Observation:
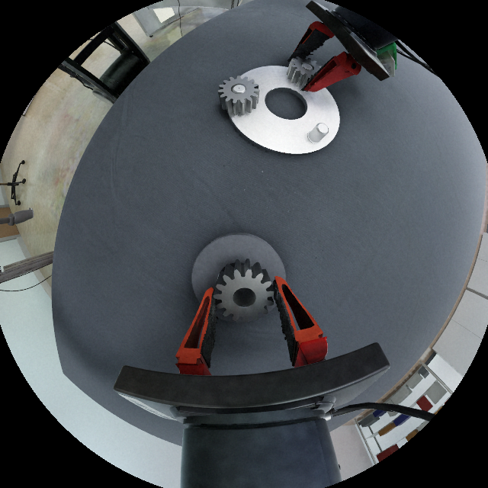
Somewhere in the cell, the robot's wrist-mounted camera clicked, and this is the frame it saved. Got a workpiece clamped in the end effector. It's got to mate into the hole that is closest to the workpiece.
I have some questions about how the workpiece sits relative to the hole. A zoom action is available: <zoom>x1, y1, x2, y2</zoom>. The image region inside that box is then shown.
<zoom>200, 200, 320, 320</zoom>
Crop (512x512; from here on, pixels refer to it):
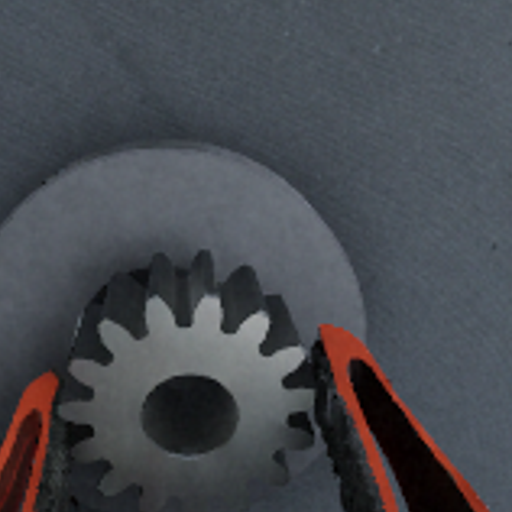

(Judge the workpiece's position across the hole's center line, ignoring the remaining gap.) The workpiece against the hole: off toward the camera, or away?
toward the camera

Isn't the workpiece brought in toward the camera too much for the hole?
Yes

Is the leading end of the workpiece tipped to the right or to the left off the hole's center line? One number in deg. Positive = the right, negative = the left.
-1
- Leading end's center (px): (187, 354)
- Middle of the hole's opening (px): (163, 353)
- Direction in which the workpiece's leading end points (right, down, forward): [-0.02, -0.19, 0.98]
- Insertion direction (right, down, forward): [0.00, -0.17, 0.99]
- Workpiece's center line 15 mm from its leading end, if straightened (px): (187, 387)
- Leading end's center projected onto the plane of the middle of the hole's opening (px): (187, 300)
